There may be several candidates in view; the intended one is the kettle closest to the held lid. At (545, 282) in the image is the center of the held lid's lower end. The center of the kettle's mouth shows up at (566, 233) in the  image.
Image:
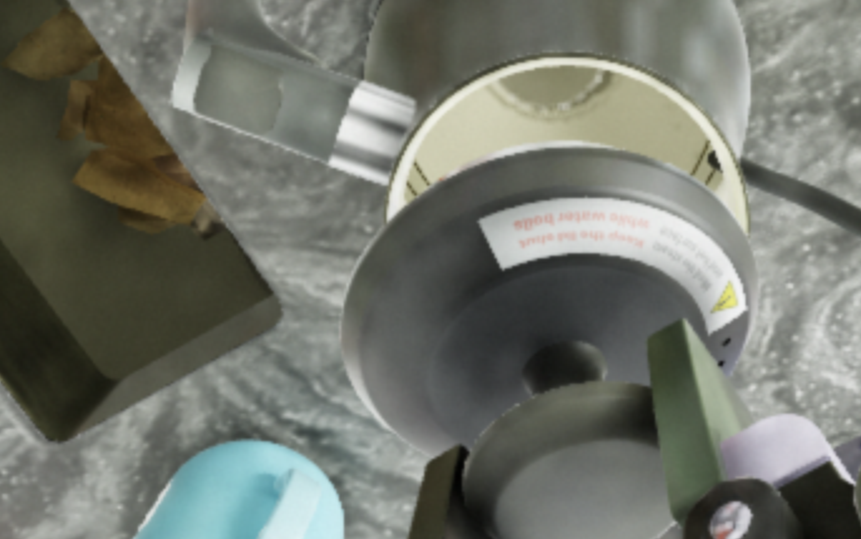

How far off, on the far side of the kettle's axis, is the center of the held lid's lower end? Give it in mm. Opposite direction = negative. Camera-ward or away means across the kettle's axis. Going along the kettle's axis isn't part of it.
4.2
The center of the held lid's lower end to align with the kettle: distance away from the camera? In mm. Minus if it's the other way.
-4.2
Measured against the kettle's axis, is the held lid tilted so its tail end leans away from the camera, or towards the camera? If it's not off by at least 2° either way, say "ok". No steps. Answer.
Away
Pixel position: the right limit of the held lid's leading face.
(709, 261)
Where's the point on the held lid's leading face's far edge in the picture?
(545, 397)
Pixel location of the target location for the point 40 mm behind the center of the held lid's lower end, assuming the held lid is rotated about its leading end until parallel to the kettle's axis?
(546, 406)
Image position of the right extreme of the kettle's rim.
(740, 227)
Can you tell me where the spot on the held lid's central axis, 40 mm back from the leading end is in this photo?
(583, 459)
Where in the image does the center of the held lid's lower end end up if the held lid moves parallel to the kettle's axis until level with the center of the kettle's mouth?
(545, 251)
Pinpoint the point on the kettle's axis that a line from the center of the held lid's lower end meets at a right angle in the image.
(568, 262)
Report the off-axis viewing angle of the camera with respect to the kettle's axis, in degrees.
24°
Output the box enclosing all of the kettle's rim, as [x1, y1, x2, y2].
[395, 66, 739, 385]
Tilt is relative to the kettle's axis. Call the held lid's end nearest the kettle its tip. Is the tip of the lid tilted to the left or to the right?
The tip is tilted to the left.
